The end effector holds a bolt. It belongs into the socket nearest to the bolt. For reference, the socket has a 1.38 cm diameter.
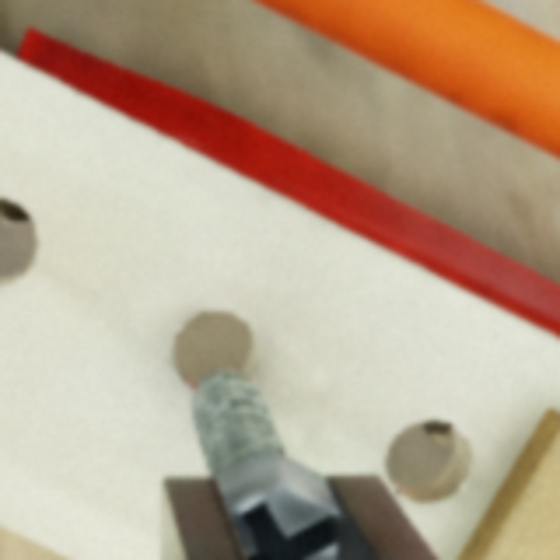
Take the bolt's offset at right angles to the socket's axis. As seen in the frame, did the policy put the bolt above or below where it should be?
Below
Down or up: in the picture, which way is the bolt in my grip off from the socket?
down
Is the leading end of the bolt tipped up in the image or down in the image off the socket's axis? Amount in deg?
up, 12 degrees
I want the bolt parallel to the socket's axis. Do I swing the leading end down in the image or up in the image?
down
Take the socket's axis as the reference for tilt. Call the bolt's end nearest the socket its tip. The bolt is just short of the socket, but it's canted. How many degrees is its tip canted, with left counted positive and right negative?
+3°
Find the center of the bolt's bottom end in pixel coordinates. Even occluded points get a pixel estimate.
[220, 387]
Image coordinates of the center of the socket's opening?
[216, 354]
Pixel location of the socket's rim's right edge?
[259, 354]
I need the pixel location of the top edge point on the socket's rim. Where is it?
[217, 311]
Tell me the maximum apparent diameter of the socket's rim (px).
86 px
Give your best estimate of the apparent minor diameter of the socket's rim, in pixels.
83 px
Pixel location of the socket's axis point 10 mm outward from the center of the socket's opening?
[222, 365]
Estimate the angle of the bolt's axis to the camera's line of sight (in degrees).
25 degrees
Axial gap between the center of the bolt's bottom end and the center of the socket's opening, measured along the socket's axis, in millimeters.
Unclear when looking along the axis: about 0 to 19 mm. A look from the side would help.
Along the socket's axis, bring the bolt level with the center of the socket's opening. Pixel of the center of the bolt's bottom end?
[214, 374]
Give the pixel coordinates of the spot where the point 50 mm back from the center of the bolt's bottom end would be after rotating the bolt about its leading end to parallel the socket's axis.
[261, 471]
